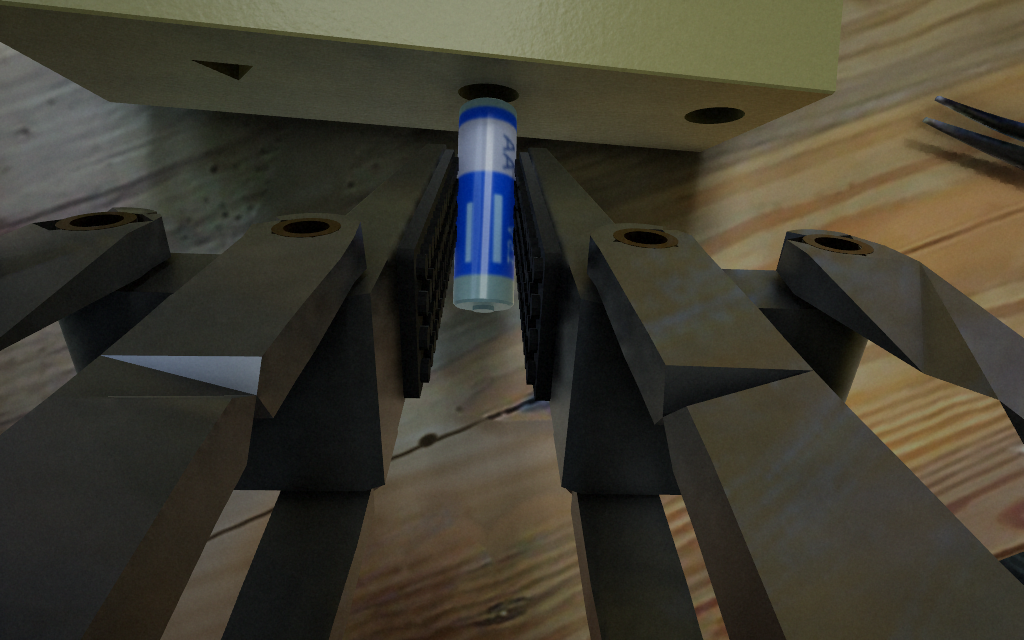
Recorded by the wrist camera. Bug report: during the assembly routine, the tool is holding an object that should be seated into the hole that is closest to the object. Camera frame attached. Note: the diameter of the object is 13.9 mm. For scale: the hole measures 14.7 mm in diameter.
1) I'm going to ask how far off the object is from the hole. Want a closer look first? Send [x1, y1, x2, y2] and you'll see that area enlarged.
[330, 20, 650, 340]
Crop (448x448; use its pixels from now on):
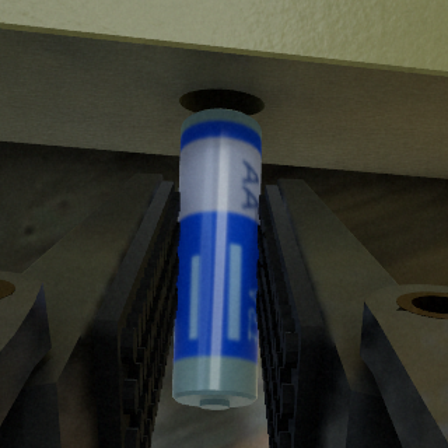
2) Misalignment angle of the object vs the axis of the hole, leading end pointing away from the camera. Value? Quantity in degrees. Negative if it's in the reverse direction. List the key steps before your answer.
If it were straight, the object would be seen about 74° from end-on
It's seen about 61° from end-on
Its tail end leans 74 - 61 = 13° nearer to the camera, so its leading end points further from the camera
=> 13
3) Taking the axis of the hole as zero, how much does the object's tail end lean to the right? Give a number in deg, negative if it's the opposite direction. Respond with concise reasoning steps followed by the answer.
Leading end at x=221, y=128
30 mm back along its center line: x=217, y=295
If it were straight, that would be at x=214, y=302
The difference has a component of 2.2 px to the right
At about 5.82 px/mm, that's 2.2 / 5.82 = 0.4 mm
Its tail end leans asin(0.4 / 30) = 1° that way, so its leading end points to the left
=> 1
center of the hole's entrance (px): x=222, y=103
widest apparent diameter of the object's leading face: 81 px
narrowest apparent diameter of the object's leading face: 42 px
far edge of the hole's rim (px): x=221, y=117
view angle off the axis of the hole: 72°
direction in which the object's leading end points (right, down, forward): [0.02, -0.99, 0.15]
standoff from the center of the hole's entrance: 4.0 mm
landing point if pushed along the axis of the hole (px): x=222, y=104
